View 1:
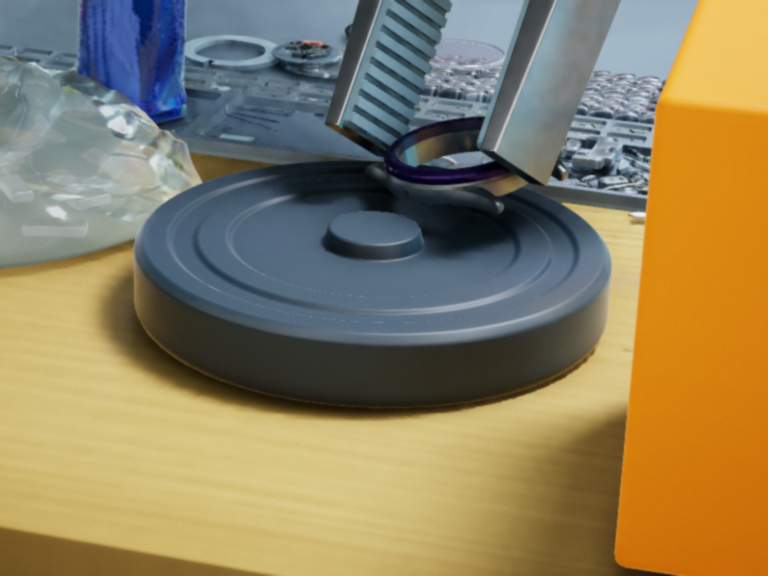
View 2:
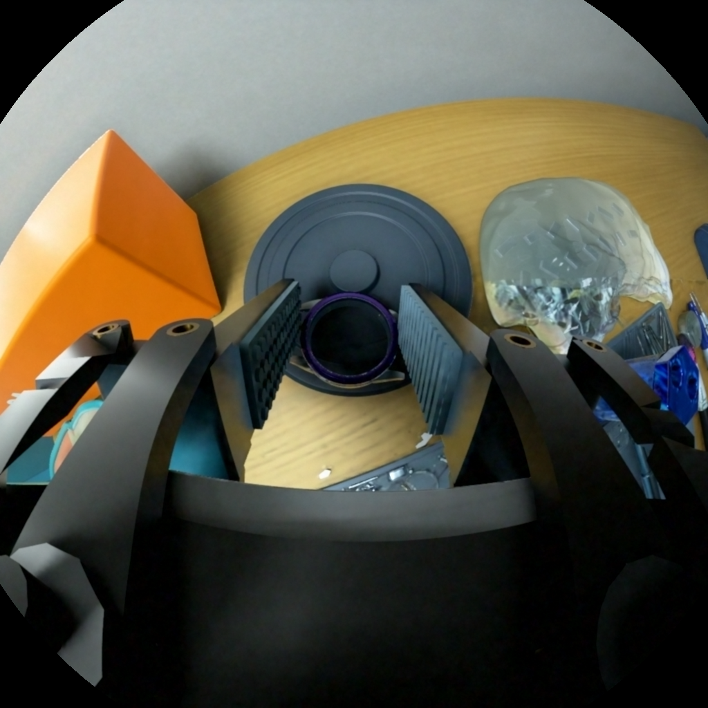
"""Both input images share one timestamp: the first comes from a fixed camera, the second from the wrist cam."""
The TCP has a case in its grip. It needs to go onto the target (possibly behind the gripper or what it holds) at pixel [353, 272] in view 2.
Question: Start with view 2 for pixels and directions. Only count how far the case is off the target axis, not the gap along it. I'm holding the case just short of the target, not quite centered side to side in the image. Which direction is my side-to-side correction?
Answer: Rightward.
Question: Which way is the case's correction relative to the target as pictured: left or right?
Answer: Right
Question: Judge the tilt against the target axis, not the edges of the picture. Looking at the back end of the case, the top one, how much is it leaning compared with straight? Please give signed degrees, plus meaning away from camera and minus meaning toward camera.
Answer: +5°
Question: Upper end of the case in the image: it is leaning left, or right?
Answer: right
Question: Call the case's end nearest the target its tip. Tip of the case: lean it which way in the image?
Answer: Right
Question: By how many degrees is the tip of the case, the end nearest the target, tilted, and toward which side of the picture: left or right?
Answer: 9° to the left
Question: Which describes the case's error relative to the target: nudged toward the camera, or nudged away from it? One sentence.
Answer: It's nudged toward the camera.
